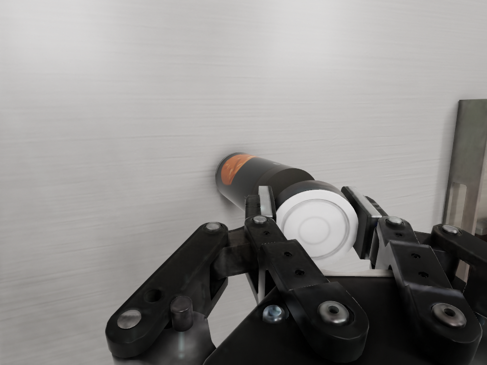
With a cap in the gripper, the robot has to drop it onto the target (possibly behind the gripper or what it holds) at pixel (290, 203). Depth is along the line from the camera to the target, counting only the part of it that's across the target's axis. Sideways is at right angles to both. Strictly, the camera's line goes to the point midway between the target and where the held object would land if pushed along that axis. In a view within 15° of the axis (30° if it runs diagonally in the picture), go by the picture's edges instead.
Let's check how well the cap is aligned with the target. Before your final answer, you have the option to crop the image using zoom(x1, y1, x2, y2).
zoom(200, 140, 370, 310)
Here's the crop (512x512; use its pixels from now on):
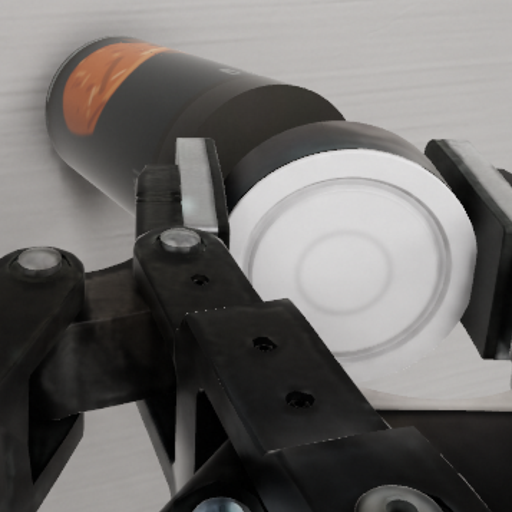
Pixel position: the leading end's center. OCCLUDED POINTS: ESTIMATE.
(329, 235)
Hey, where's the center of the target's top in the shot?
(270, 189)
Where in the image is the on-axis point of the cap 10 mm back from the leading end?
(340, 265)
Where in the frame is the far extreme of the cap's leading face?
(422, 297)
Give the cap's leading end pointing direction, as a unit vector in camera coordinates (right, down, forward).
[0.02, -0.35, 0.94]
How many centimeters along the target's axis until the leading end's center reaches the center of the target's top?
2.41 cm
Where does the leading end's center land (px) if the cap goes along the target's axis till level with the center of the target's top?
(259, 196)
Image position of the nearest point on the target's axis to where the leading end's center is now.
(342, 227)
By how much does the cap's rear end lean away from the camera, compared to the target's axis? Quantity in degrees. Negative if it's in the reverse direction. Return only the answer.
-15.1
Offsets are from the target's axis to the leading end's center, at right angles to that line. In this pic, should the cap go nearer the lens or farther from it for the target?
Farther
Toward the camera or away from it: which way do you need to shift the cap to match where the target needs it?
Away
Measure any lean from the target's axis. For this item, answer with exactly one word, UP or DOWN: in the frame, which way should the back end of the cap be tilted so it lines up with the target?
UP
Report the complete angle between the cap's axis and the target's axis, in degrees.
23.5
